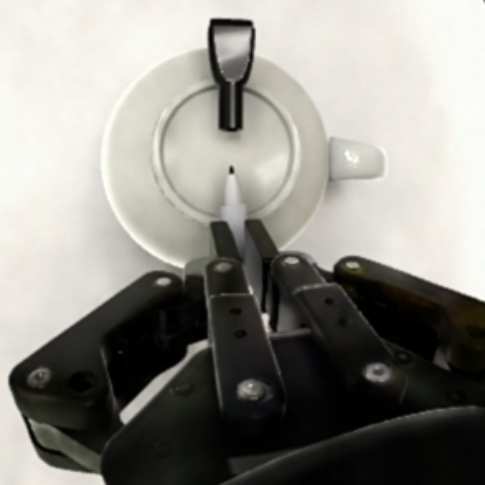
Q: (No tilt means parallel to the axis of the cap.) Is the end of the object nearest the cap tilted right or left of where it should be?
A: left
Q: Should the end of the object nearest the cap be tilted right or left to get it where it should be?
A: right
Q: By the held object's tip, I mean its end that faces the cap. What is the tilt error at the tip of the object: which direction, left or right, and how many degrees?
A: Left, 4°
